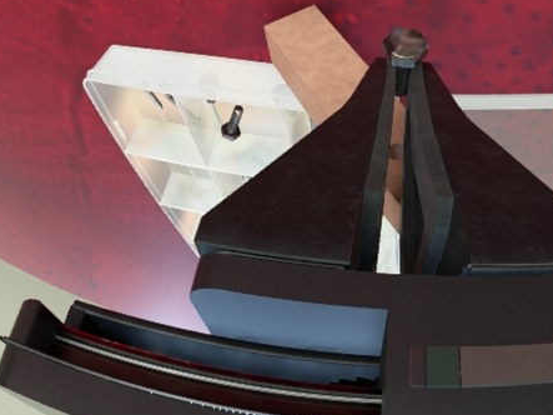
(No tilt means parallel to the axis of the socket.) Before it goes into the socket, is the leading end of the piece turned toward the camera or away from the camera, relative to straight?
away
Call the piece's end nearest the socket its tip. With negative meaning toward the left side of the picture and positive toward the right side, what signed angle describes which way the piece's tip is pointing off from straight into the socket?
-4°
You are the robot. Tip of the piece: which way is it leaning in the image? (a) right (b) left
b
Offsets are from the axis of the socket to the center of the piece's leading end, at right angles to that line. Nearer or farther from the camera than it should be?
farther
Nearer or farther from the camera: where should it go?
nearer
